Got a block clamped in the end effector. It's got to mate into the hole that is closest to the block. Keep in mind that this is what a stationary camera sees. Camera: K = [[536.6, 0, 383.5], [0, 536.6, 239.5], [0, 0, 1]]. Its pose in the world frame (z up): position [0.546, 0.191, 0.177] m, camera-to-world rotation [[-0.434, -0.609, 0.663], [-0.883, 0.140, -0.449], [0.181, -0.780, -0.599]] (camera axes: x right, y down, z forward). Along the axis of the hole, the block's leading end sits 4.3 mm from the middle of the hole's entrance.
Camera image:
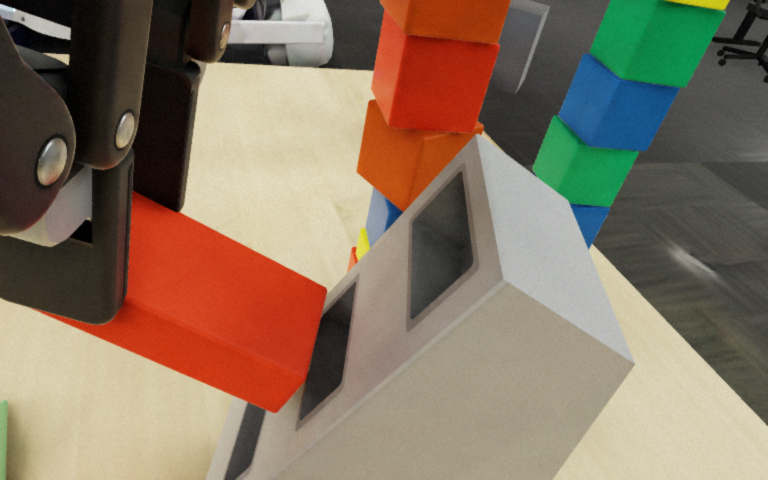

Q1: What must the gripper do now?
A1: Swing the block's rear end 4 degrees nearer to the camera, pivoting on its leading end. Shift the block 2.9 mm toward the top of the picture and 3.0 mm nearer to the camera. Then guide it straight in.
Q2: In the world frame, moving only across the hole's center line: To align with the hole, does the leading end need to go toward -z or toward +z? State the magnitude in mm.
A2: 3.7 mm +z
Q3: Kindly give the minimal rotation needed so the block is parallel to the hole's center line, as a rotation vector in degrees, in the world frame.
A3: [3, -2, 1]
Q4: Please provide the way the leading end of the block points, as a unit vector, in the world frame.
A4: [-0.48, -0.80, -0.37]
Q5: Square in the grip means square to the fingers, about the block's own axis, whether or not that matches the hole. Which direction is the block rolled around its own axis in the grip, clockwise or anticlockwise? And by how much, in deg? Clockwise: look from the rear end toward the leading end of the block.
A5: 1 degree anticlockwise
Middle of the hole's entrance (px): (329, 346)
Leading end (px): (304, 347)
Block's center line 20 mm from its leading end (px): (225, 310)
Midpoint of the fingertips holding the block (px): (98, 248)
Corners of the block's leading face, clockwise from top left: (329, 287), (306, 382), (276, 416), (302, 321)
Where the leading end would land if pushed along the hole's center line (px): (320, 355)
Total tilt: 4 degrees
